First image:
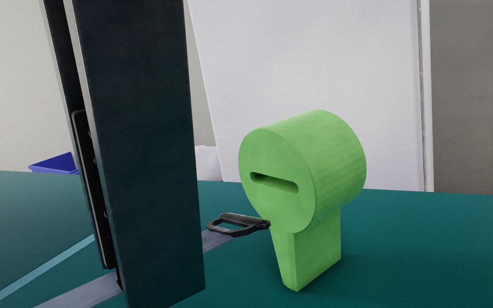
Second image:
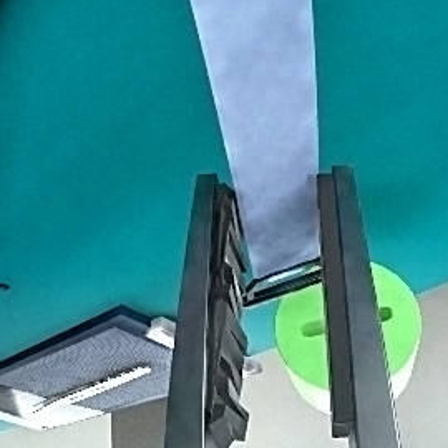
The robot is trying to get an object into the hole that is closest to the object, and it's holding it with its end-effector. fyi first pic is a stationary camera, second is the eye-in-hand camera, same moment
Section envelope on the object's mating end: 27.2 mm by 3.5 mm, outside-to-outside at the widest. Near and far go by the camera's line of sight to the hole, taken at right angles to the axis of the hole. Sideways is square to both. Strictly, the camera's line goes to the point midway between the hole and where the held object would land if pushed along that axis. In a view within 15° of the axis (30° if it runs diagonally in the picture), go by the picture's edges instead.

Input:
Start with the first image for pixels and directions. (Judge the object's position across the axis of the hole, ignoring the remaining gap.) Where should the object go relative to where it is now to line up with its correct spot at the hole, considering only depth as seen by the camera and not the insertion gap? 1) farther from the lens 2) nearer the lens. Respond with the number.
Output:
1
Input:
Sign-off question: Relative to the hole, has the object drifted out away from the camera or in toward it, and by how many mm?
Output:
In toward the camera, 12 mm
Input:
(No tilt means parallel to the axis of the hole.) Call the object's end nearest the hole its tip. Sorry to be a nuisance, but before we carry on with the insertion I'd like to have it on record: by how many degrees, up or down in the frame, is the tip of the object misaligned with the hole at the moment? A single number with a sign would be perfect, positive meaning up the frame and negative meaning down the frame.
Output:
-2°
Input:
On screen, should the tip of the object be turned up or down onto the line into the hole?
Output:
up
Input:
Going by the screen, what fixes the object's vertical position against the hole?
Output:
Bring it higher
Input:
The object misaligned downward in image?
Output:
Yes
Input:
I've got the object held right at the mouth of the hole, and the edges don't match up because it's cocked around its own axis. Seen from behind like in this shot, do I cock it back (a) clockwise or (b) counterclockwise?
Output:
a
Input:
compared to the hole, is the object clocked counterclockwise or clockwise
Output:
counterclockwise
